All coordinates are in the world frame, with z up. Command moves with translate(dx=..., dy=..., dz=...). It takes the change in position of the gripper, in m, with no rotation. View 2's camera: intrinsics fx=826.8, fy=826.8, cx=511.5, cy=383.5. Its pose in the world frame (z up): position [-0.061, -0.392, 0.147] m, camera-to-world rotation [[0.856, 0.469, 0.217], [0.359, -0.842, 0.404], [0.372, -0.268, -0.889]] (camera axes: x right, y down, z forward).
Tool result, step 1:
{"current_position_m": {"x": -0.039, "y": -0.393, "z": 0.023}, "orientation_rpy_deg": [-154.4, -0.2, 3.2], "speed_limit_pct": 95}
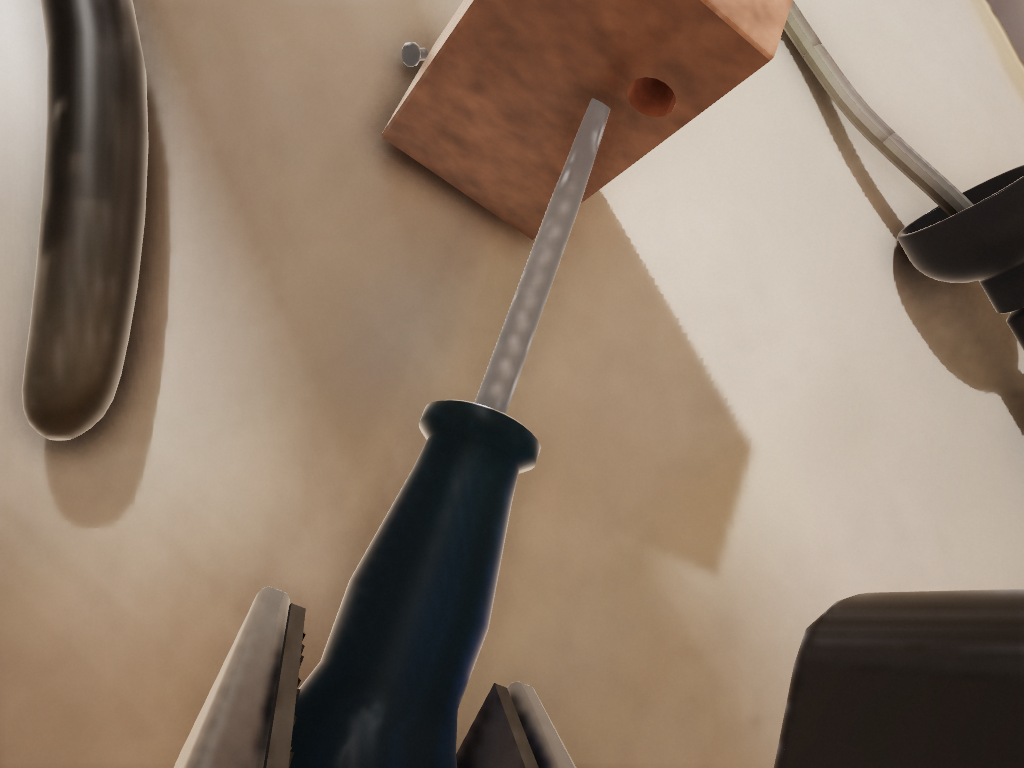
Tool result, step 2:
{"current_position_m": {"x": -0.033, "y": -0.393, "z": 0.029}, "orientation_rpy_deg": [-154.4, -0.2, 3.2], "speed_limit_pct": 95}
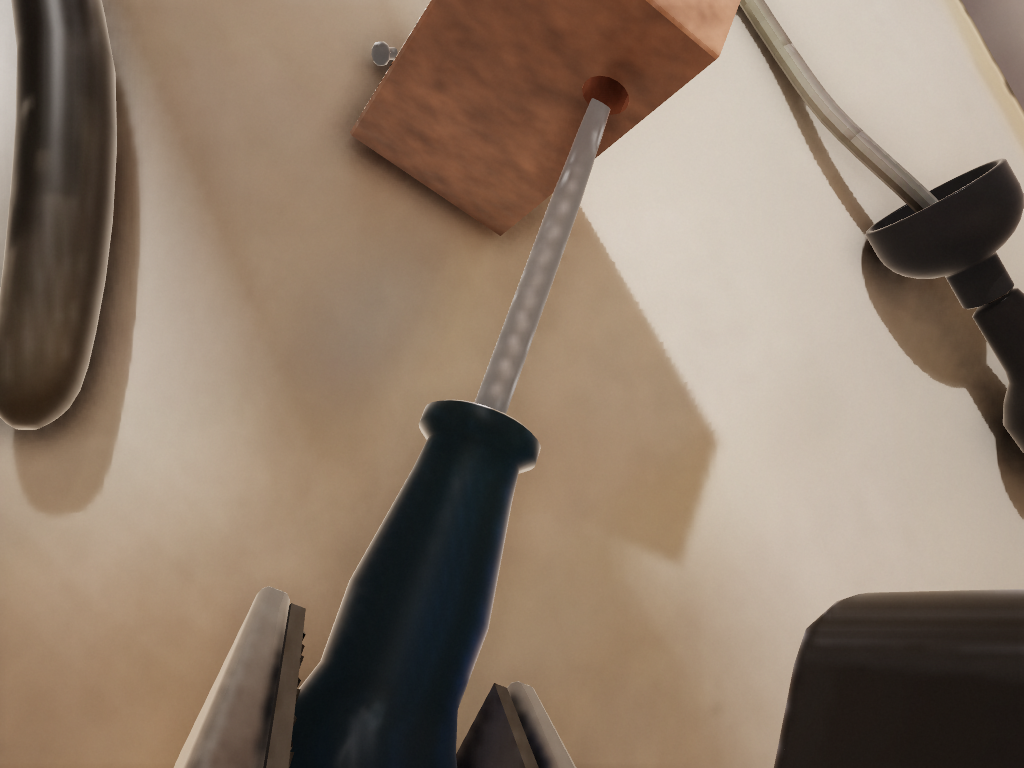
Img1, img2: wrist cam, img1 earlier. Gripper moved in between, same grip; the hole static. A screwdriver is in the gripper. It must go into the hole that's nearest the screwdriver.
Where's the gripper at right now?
{"x": -0.033, "y": -0.393, "z": 0.029}
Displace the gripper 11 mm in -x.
translate(dx=-0.011, dy=0.000, dz=0.000)
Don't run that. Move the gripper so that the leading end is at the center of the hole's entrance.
translate(dx=0.000, dy=0.002, dz=0.000)
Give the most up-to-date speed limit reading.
95%
